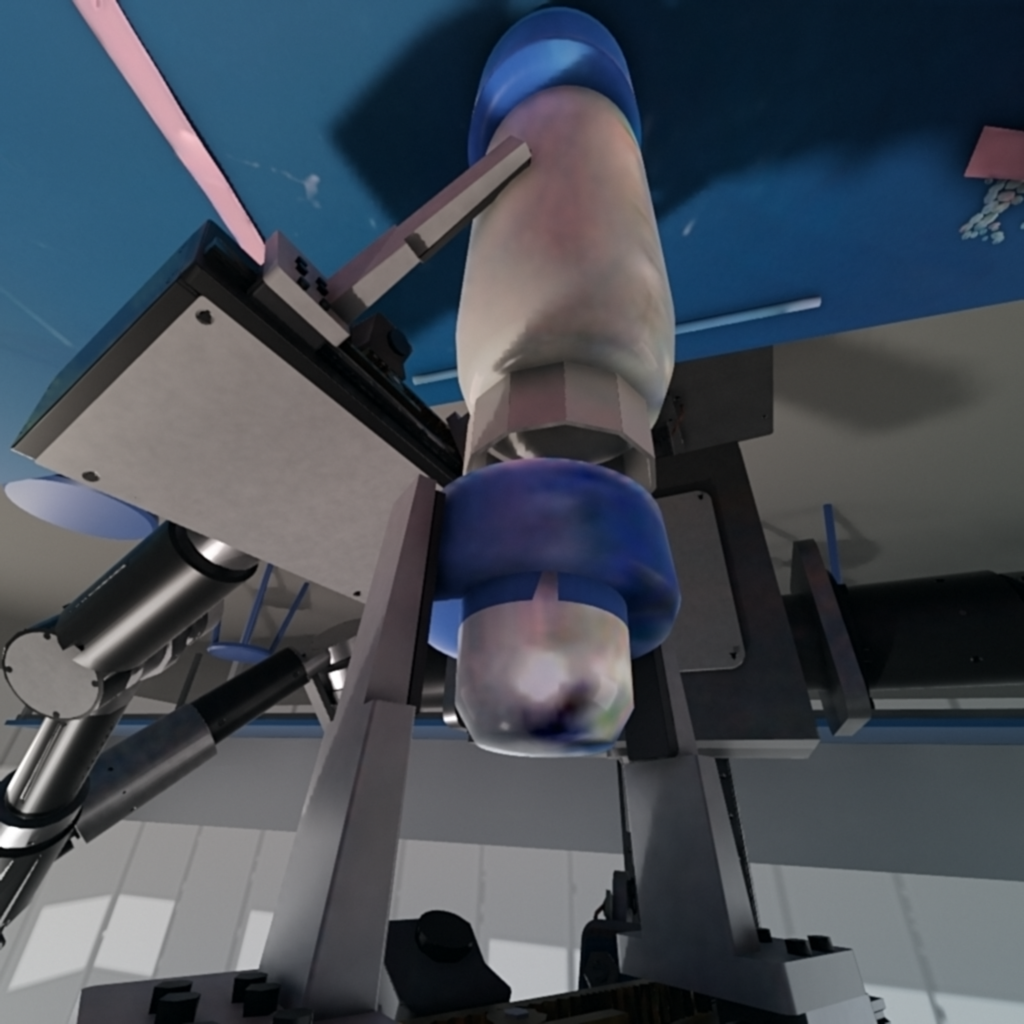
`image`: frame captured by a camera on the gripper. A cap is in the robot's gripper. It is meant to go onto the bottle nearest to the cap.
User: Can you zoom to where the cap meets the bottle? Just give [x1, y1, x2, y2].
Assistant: [390, 240, 910, 760]
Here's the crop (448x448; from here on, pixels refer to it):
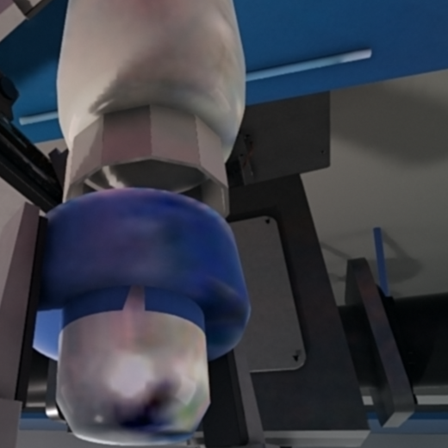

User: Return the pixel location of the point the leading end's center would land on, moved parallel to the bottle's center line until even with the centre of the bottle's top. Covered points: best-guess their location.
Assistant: (130, 206)

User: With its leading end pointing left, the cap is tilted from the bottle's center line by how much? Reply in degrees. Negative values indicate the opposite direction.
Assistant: +1

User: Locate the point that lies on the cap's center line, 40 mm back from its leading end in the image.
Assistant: (131, 398)

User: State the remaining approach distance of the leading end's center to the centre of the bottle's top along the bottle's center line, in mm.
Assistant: 18.3 mm

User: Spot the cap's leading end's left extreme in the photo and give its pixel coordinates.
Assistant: (30, 258)

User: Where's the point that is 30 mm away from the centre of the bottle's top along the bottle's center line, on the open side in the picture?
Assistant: (146, 298)

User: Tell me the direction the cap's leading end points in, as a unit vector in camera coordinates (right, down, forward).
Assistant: [0.03, -0.80, 0.60]

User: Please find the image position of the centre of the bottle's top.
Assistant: (145, 212)

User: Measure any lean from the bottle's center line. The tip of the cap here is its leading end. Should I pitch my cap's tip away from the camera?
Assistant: No.

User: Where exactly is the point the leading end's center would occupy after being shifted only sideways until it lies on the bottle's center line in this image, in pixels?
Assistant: (146, 262)

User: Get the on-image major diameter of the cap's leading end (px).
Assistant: 207 px

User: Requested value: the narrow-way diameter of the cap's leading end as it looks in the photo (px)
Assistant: 116 px

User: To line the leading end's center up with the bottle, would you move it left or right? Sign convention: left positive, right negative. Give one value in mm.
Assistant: -4.7

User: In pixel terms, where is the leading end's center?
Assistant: (130, 257)

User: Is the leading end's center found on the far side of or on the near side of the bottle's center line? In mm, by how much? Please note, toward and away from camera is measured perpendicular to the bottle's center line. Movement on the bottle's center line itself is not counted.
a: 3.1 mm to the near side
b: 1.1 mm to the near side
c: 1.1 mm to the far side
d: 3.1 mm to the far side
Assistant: a

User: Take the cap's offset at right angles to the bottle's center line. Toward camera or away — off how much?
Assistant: 3.1 mm toward the camera.

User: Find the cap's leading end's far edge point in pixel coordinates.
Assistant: (132, 304)
